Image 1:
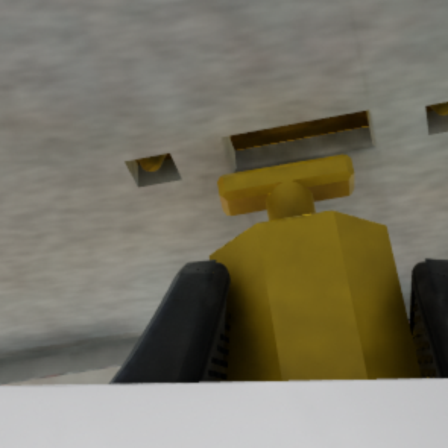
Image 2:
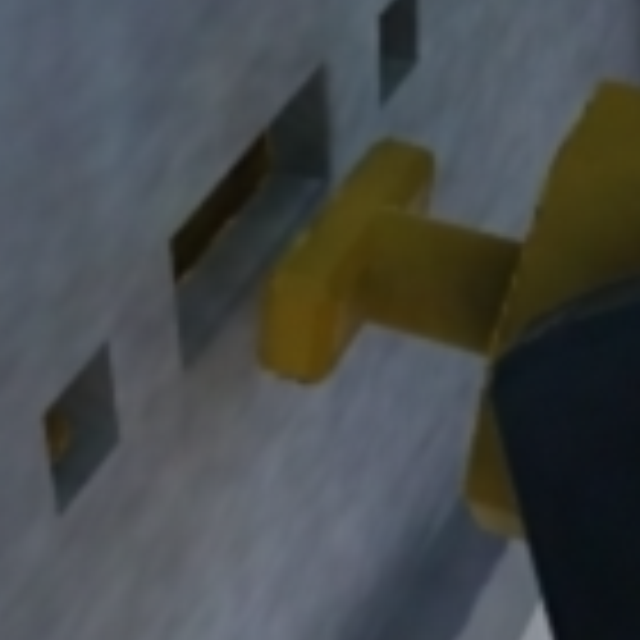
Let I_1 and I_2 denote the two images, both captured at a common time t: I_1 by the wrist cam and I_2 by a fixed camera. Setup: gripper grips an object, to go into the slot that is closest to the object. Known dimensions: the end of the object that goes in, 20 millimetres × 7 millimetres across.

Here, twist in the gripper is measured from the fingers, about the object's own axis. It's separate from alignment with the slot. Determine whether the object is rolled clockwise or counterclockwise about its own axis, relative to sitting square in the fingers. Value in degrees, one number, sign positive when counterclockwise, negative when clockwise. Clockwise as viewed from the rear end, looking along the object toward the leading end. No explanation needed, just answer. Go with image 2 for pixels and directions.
1.6
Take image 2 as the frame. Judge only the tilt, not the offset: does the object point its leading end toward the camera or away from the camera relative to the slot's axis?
Toward
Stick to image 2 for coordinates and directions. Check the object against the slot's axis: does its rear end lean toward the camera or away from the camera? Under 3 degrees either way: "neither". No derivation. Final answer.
Away
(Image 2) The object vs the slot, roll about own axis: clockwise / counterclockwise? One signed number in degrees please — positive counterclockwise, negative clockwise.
-6.1
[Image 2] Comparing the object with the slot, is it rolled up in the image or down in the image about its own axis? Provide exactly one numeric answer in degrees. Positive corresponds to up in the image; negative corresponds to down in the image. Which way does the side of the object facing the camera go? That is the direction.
6.1
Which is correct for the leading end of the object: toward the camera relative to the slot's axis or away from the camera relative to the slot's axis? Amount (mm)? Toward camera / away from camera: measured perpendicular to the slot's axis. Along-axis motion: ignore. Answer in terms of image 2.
2 mm toward
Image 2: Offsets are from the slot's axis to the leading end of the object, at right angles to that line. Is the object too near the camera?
Yes
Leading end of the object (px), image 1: [284, 172]
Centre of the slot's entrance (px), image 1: [299, 144]
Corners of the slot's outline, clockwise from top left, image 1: [223, 139], [366, 113], [373, 148], [236, 173]
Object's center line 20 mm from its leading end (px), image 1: [306, 295]
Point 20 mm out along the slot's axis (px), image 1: [312, 256]
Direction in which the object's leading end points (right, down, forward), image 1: [-0.14, -0.87, 0.47]
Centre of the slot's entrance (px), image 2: [259, 211]
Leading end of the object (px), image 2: [315, 246]
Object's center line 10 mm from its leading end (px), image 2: [475, 291]
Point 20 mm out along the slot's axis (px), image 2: [575, 273]
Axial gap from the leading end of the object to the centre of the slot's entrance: 5 mm
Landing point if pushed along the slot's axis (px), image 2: [240, 231]
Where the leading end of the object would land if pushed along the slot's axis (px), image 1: [281, 146]
